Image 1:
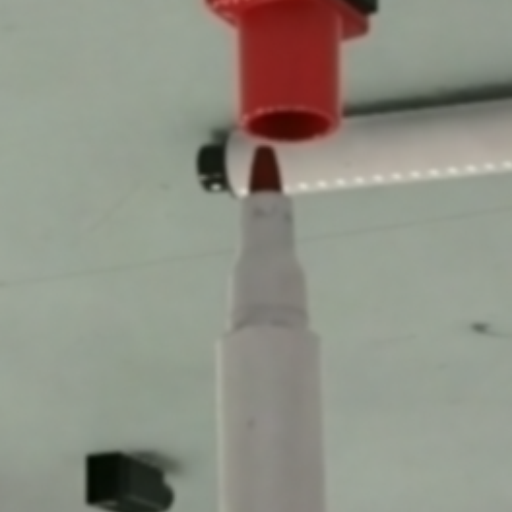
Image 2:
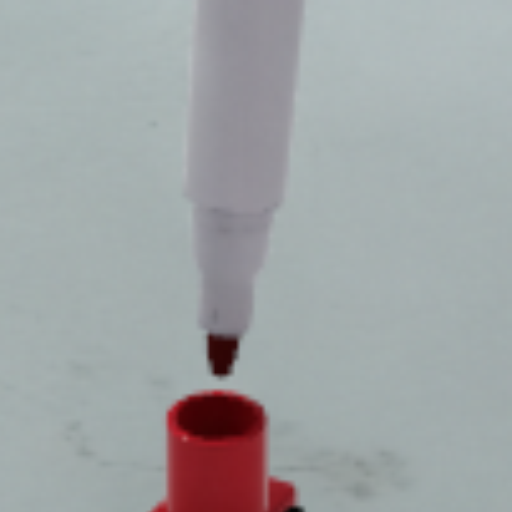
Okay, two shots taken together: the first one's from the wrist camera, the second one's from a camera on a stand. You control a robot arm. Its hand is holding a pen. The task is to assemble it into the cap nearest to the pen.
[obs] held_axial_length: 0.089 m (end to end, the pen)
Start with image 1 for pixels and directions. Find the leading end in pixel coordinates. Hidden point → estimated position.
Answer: [264, 147]

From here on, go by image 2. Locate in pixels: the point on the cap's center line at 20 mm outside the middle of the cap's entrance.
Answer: [213, 219]

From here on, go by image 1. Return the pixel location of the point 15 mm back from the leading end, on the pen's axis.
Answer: [268, 307]

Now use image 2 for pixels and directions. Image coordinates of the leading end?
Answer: [220, 374]

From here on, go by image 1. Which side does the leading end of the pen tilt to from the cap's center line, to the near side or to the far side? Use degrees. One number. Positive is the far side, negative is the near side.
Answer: 5

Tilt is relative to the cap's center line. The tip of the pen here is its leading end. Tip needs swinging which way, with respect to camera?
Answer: Toward the camera.

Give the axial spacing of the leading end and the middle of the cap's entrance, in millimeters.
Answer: 3

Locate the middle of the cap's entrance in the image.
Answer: [290, 125]

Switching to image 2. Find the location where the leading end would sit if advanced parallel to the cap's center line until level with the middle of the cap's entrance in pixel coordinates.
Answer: [220, 399]

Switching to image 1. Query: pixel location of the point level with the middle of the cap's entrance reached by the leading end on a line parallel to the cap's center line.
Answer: [264, 118]

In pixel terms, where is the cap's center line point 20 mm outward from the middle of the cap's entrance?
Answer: [293, 342]

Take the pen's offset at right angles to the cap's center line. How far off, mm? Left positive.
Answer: 2 mm

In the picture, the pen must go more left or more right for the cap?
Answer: More right

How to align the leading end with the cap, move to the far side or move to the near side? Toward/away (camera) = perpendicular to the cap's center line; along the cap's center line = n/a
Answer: far side

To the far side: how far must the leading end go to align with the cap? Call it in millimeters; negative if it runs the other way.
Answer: 2

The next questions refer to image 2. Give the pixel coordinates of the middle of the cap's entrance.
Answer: [216, 416]

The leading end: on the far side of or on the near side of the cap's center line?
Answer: far side
